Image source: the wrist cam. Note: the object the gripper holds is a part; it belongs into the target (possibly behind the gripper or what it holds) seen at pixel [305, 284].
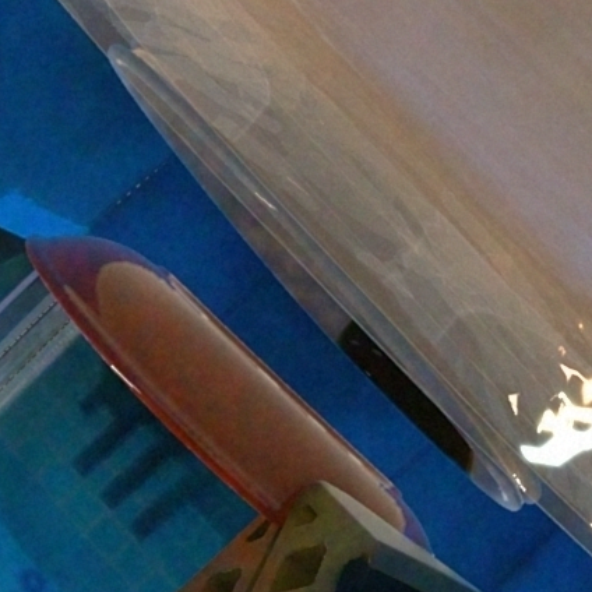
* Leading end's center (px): (280, 380)
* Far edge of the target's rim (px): (299, 300)
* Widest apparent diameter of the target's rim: 573 px
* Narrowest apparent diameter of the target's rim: 45 px
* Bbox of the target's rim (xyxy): [121, 65, 501, 494]
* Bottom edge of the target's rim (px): (486, 486)
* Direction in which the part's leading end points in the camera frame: [0.68, -0.72, 0.12]
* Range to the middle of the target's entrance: 18.6 cm
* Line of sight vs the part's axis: 90 degrees
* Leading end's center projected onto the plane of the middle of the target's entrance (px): (338, 328)
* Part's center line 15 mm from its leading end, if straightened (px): (240, 416)
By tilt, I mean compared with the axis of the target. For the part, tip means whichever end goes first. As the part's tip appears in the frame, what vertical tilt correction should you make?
Tip tilted down
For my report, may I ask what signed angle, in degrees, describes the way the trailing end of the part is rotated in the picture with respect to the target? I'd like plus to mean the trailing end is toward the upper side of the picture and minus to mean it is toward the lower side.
-4°
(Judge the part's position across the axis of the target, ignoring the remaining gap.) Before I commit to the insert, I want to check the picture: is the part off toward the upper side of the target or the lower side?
It's off toward the lower side in the picture.
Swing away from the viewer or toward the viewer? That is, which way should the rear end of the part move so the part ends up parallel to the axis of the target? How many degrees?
Away, 3 degrees
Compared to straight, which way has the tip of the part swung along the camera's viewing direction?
Away from the camera
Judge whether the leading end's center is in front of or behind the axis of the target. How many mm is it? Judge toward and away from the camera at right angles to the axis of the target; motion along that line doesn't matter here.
Can't tell exactly from this view: probably between 13.0 mm behind and 32.0 mm behind. A closer look or another angle would help.
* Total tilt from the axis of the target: 5 degrees
